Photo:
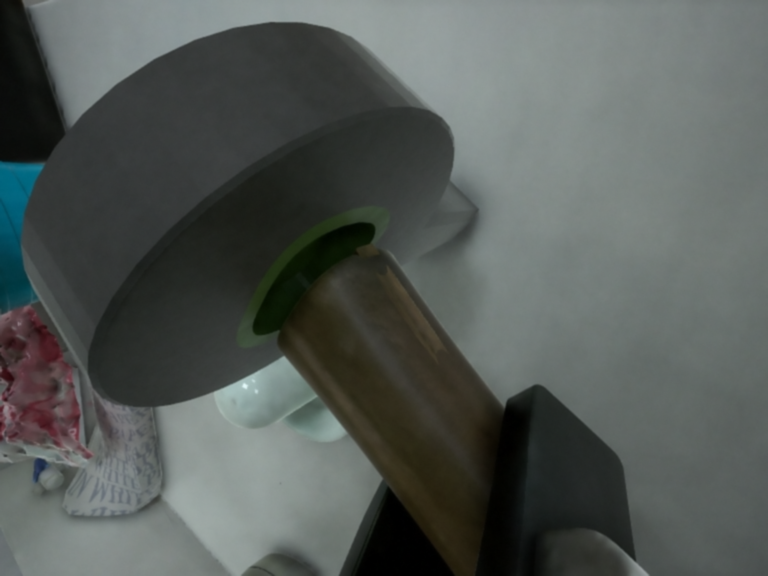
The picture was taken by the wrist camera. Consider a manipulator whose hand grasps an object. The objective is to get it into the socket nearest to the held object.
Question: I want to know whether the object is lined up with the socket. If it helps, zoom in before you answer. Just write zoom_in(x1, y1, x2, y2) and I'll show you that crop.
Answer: zoom_in(150, 170, 480, 500)
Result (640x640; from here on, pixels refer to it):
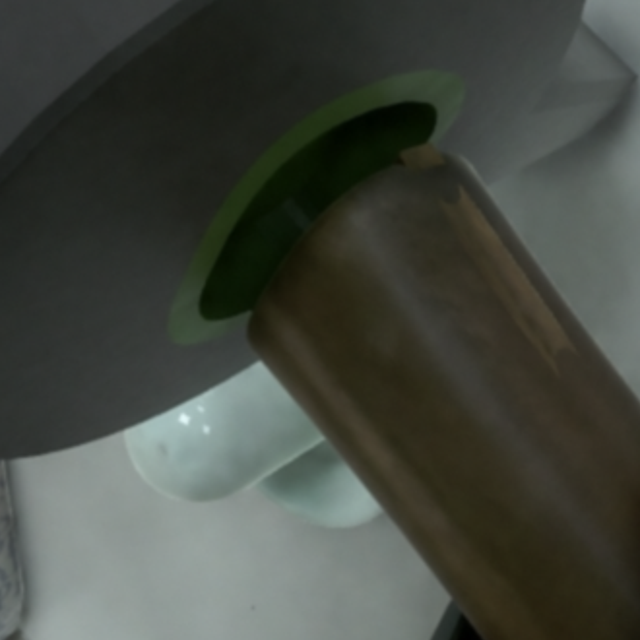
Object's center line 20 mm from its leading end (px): [454, 374]
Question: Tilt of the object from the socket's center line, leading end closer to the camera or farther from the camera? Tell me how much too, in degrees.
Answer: 0°
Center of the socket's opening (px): [321, 217]
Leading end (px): [347, 240]
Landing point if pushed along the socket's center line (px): [330, 220]
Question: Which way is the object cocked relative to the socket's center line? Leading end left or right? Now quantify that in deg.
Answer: 1° right
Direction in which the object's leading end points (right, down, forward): [-0.63, -0.75, 0.21]
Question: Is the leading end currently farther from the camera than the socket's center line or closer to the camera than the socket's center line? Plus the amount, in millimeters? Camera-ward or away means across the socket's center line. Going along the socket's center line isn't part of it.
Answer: 3 mm farther
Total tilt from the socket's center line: 1°
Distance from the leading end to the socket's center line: 3 mm
